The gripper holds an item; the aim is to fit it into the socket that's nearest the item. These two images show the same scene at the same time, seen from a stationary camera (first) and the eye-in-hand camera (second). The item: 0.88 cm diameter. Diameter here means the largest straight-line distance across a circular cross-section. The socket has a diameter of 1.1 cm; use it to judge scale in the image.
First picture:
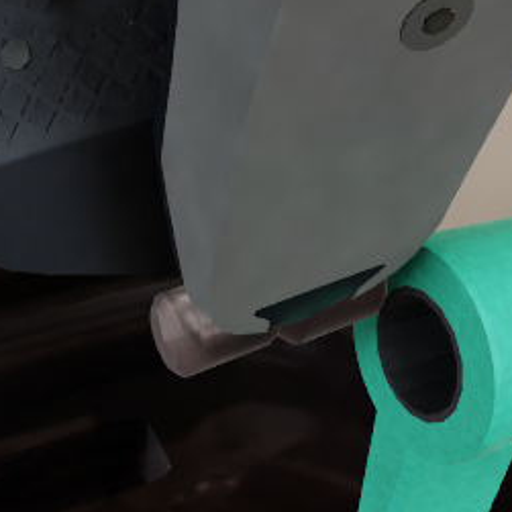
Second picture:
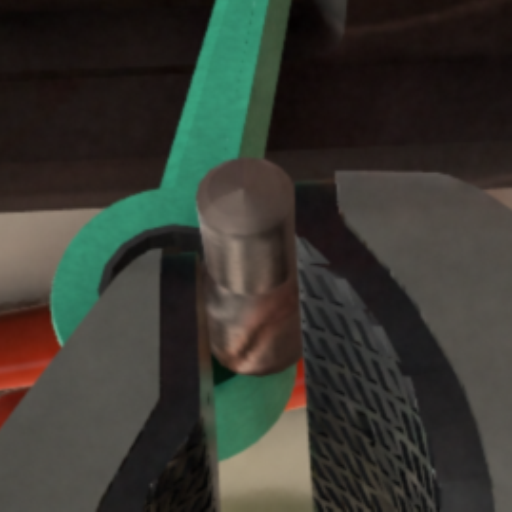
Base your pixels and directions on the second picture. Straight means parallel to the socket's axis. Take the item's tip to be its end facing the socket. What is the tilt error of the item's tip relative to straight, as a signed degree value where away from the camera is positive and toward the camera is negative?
-6°
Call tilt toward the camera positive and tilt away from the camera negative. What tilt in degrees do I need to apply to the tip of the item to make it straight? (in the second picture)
-6°
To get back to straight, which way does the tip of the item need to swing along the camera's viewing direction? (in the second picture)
Away from the camera
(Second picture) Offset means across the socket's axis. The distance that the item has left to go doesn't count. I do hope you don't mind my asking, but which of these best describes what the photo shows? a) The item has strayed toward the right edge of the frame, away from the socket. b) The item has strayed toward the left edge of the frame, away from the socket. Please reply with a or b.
a
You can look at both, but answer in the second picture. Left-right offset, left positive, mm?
-6.7 mm
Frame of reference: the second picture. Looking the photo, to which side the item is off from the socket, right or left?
Right
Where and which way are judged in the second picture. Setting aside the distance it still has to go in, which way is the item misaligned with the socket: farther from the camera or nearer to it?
Nearer
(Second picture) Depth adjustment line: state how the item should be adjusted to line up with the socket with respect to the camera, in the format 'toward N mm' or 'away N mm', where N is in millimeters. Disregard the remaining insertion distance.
away 6.7 mm
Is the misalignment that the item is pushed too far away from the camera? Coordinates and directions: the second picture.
No
